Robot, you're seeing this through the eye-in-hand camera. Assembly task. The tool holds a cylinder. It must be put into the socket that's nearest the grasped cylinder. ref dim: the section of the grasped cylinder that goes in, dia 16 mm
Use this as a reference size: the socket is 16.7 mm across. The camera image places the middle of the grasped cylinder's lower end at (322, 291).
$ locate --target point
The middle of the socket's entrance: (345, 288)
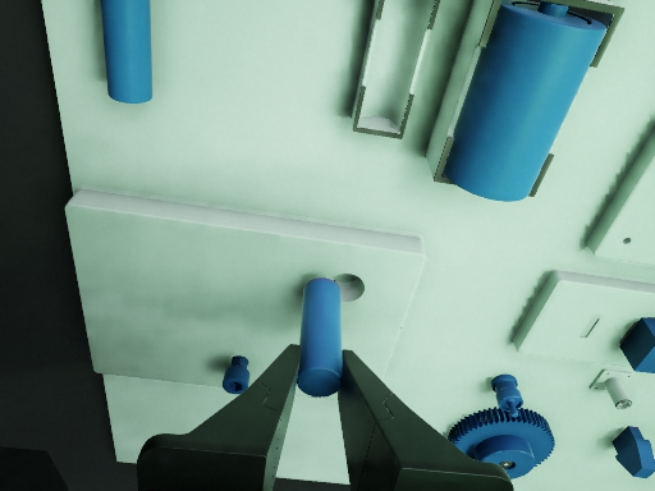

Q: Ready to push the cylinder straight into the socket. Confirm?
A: No. Move the cylinder 10.3 mm right and 4.8 mm to the far side. Then guide it straight in.
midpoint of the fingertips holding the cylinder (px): (323, 354)
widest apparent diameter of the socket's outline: 38 px
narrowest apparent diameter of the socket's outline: 28 px
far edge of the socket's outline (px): (345, 302)
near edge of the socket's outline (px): (345, 273)
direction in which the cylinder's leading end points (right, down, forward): [0.01, -0.58, 0.82]
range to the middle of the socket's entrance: 22.3 cm
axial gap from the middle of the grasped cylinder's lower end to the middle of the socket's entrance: 7.4 mm
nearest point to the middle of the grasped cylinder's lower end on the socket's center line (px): (345, 299)
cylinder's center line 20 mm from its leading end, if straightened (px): (321, 325)
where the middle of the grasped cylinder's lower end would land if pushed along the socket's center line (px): (322, 280)
